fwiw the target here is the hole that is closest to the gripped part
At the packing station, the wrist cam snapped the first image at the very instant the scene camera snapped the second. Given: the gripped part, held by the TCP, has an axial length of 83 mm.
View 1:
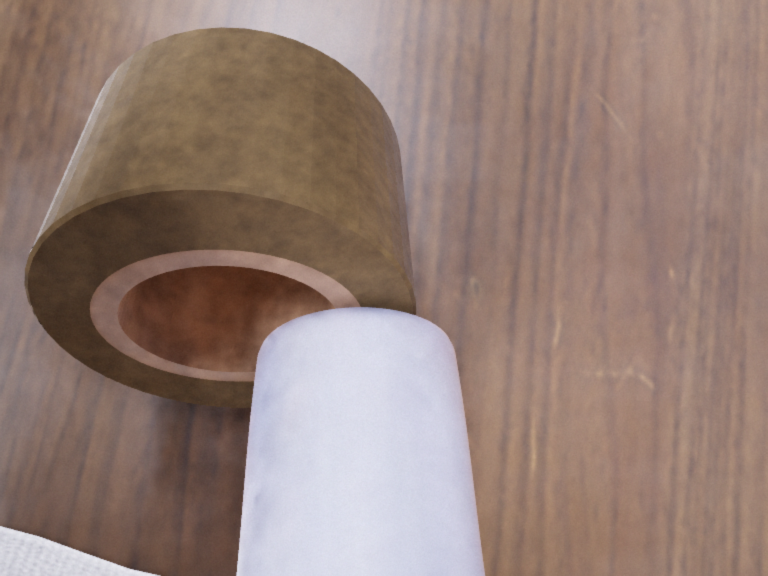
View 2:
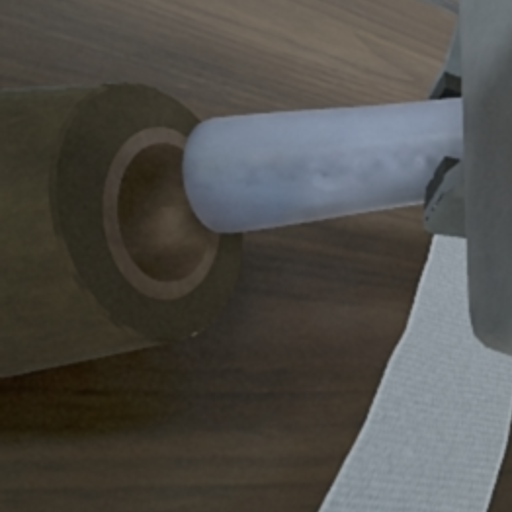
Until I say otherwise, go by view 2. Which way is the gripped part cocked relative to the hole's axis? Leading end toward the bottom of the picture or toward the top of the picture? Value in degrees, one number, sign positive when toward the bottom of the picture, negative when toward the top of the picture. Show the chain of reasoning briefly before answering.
Leading end at [218, 175]
50 mm back along its center line: [426, 151]
If it were straight, that would be at [426, 151]
The difference has a component of 0.5 px toward the top of the picture
At about 3.14 px/mm, that's 0.5 / 3.14 = 0.2 mm
Its tail end leans asin(0.2 / 50) = 0° that way
Final answer: 0

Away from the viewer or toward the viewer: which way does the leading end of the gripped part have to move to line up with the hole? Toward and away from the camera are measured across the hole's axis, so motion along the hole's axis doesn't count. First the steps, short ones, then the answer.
View 2: leading end at [218, 175], hole at [170, 211]
View 1: leading end at [357, 353], hole at [232, 325]
Let g be the gap along the axis, d the offset away from view 2's camera, and s the offset downward in view 2
s ≈ -7.5 mm
In view 2 it looks 9.7 mm out along the axis: 0.9 g + 0.44 d + 0.01 s = 9.7
In view 1 it looks 22.3 mm across the axis (right is positive): 0.87 d - 0.49 s = 22.3
Solving: g = 0.4 mm, d = 21.4 mm
Final answer: Toward

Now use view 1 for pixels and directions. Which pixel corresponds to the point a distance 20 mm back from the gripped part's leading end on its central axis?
[359, 460]

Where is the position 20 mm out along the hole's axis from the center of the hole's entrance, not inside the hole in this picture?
[216, 439]

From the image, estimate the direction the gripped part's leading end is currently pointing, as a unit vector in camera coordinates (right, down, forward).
[-0.05, -0.78, 0.62]

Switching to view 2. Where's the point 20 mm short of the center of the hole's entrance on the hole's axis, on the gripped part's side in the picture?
[277, 196]

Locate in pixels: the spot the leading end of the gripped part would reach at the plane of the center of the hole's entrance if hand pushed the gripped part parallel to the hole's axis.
[216, 176]

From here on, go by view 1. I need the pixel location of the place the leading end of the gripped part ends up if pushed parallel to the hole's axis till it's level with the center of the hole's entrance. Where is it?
[357, 351]
